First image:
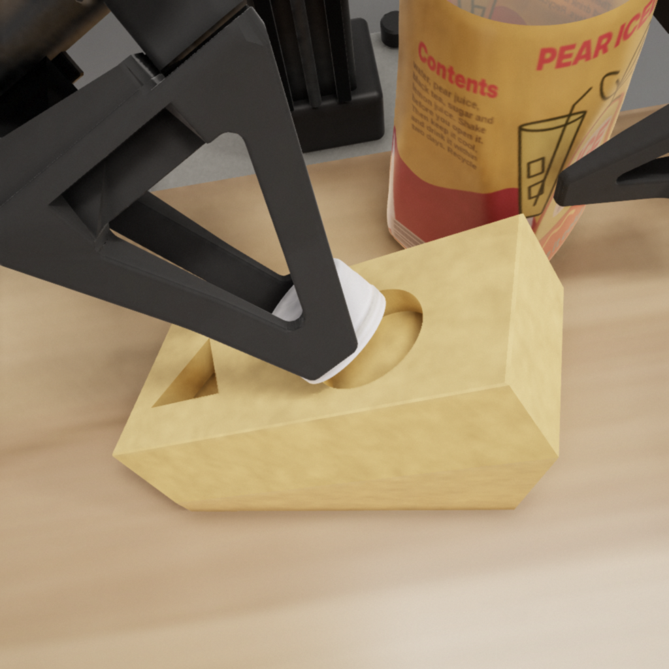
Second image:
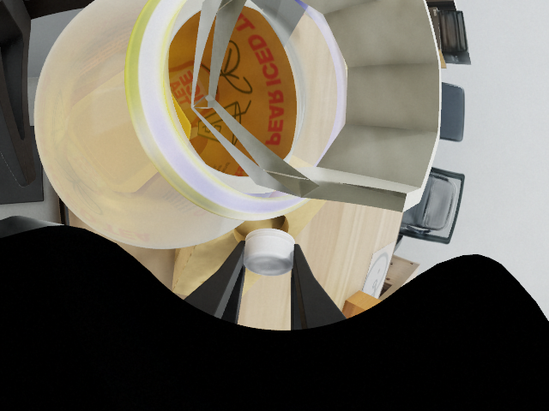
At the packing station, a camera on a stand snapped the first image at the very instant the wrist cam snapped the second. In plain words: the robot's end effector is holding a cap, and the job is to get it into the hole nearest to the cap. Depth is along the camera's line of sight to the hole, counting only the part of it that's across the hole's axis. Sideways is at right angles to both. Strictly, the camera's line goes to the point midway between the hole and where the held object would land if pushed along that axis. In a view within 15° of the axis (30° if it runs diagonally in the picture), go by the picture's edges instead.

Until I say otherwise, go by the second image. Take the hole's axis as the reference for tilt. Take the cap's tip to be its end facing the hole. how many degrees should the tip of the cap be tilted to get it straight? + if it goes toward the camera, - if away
-9°
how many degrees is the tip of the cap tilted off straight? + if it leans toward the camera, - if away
+9°
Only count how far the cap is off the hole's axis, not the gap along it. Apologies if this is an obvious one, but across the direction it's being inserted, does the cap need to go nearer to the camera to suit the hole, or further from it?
nearer
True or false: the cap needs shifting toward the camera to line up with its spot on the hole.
True
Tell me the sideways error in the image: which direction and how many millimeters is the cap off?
Right, 3.3 mm
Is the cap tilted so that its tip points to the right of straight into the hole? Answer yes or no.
yes
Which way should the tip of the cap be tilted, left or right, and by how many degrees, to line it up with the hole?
Left, 15 degrees
